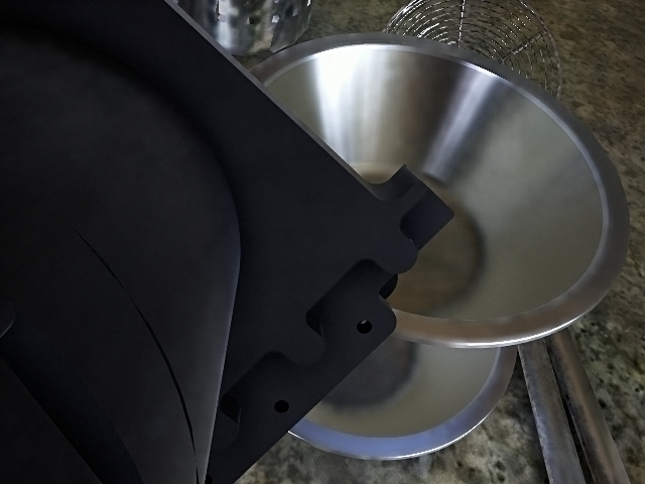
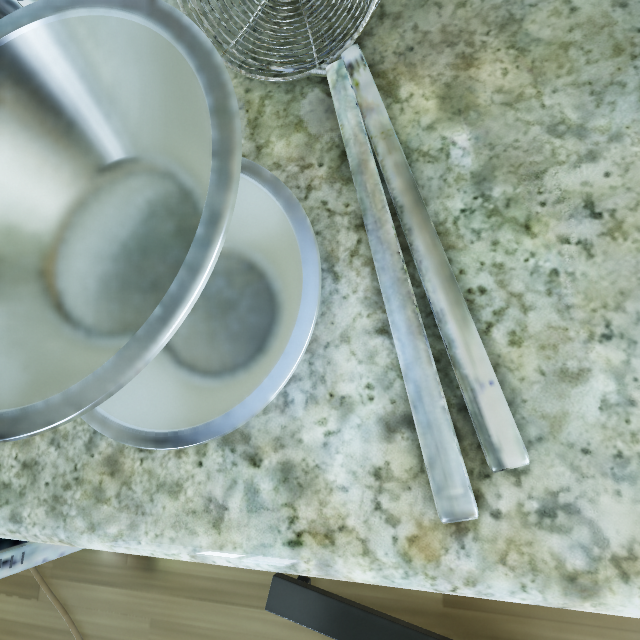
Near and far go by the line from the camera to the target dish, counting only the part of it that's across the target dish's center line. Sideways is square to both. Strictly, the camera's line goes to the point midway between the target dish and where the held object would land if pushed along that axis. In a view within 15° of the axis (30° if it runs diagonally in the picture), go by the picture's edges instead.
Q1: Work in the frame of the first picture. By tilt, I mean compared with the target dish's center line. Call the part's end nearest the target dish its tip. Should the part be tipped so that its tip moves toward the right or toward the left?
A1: Its tip should move toward the left.
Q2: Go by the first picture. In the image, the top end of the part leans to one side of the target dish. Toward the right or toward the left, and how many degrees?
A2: Toward the left, 2°
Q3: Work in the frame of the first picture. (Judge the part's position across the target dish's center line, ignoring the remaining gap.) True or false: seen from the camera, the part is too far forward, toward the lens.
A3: False
